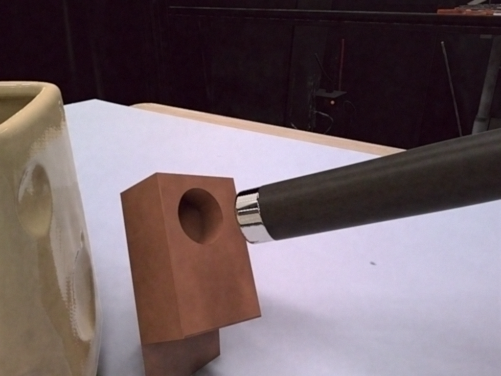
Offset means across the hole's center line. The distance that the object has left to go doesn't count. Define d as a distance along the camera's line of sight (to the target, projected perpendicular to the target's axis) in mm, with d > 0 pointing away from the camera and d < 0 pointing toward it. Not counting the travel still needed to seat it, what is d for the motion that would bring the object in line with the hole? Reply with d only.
-2.2
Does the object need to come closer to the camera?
Yes.
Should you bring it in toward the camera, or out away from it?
In toward the camera
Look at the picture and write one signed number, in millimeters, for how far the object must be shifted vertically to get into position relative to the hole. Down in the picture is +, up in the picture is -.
-6.2 mm
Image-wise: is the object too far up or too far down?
Too far down
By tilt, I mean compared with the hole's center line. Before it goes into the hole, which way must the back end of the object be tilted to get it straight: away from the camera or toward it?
The back end must be tilted 19° toward the camera.
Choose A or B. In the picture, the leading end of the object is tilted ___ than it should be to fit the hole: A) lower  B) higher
B
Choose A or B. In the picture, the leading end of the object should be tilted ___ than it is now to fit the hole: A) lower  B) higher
A
